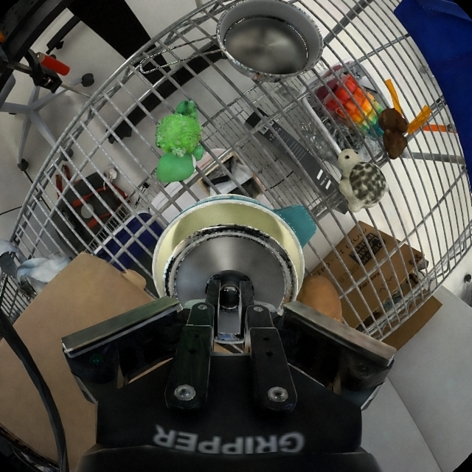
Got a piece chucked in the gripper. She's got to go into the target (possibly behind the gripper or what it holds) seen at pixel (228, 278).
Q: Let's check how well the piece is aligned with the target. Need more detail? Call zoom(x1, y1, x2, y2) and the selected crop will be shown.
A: zoom(100, 160, 350, 410)
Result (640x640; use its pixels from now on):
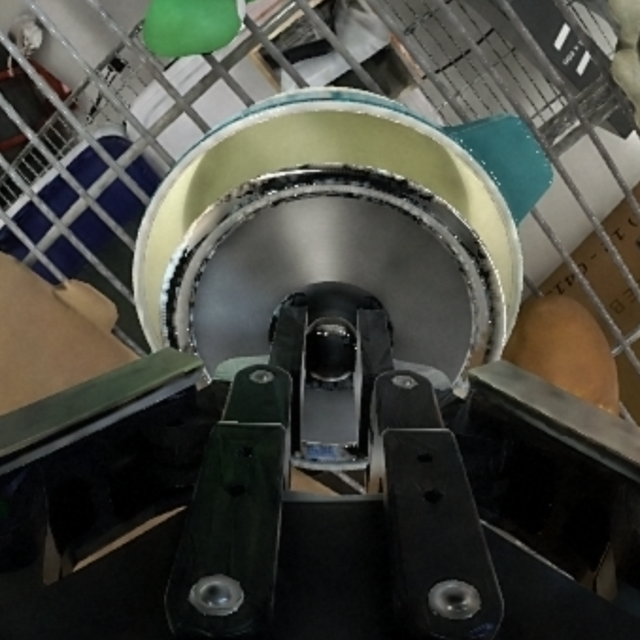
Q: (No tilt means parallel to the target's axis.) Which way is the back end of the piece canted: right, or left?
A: It's canted left.
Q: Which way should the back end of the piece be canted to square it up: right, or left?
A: It should be canted right.
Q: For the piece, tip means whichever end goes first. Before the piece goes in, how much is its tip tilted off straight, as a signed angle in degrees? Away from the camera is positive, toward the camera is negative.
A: +4.9°
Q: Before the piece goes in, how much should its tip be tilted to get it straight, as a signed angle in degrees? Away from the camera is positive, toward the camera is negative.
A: -4.9°
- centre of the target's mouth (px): (328, 303)
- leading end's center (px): (331, 332)
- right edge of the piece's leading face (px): (480, 327)
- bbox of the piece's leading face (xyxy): [185, 185, 480, 447]
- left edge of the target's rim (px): (140, 306)
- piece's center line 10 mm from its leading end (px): (330, 349)
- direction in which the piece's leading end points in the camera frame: [0.00, -0.24, 0.97]
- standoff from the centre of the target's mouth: 16.2 mm
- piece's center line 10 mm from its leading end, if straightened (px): (332, 352)
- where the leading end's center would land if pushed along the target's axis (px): (330, 304)
